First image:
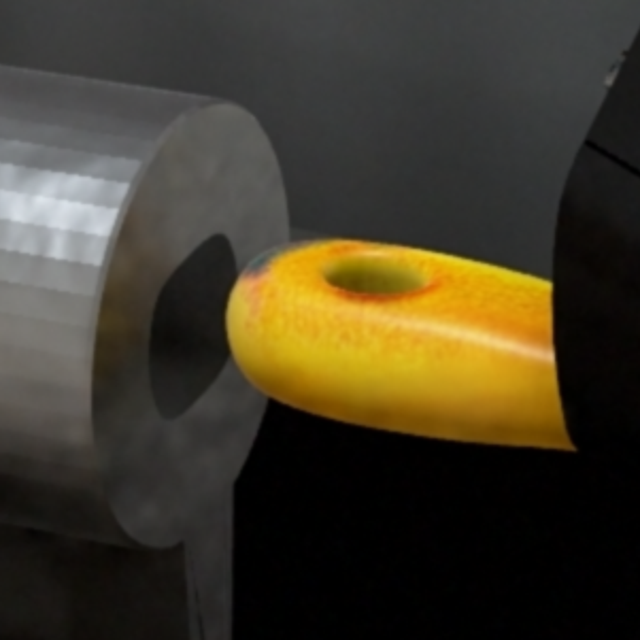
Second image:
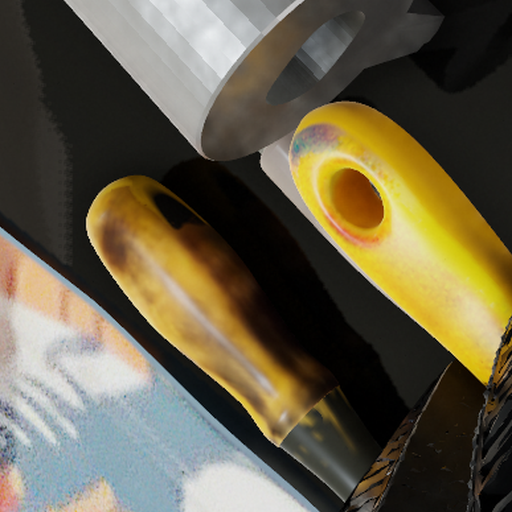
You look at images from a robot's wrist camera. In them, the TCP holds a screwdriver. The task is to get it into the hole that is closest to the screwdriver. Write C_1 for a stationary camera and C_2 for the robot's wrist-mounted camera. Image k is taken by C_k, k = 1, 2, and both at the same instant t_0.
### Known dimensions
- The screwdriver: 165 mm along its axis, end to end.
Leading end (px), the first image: x=230, y=306
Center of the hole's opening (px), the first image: x=194, y=326
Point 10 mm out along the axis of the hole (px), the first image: x=282, y=342
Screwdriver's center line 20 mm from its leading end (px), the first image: x=411, y=341
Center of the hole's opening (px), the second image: x=316, y=58
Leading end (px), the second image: x=306, y=115
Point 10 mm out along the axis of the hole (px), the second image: x=357, y=101
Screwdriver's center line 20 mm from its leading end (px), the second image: x=392, y=208
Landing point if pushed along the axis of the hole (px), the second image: x=278, y=84
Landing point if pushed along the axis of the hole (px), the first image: x=169, y=295
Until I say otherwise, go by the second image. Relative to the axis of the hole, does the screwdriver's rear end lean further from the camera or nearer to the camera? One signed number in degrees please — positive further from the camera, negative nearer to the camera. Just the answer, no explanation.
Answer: 1
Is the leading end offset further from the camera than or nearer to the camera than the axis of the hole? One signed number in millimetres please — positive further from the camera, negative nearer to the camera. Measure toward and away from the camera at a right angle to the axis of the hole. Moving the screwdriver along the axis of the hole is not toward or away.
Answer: -3
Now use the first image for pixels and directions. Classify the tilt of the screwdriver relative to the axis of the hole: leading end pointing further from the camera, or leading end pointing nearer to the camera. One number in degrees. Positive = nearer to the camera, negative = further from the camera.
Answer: 0
